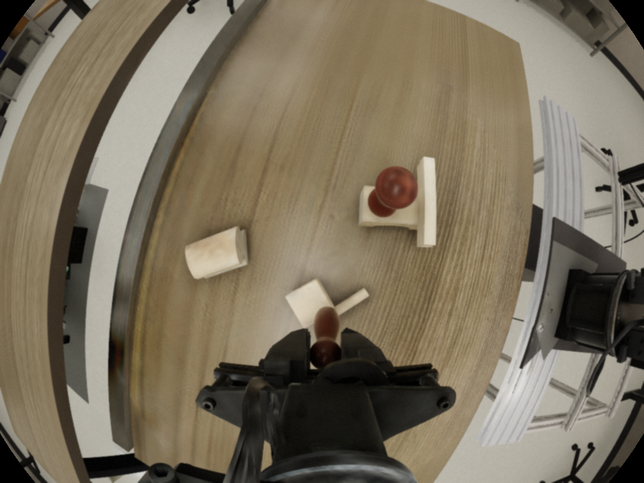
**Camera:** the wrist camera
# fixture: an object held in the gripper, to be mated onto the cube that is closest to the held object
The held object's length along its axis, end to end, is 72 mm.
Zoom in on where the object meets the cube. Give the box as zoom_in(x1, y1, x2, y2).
zoom_in(260, 230, 410, 380)
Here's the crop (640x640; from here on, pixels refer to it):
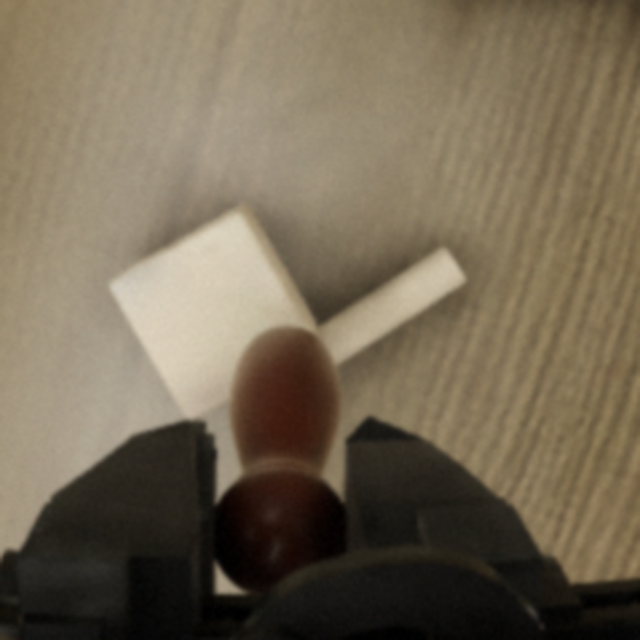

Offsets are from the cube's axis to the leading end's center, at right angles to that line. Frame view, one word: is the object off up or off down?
down

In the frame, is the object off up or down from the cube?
down

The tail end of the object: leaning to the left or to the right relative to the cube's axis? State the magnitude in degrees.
1° left

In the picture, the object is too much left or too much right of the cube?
Too much right

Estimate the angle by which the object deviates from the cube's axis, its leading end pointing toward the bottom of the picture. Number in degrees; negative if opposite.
-8

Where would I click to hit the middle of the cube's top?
[213, 319]

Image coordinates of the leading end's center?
[286, 369]

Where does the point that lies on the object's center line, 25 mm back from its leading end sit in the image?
[284, 421]

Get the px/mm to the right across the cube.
5.4

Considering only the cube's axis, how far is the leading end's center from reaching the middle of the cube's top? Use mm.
Unclear from nearly end-on: probably 0 to 12 mm. A side view would settle it.

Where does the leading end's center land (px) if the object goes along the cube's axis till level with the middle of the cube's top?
[286, 365]

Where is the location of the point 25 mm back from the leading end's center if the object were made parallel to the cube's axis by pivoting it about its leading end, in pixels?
[286, 402]
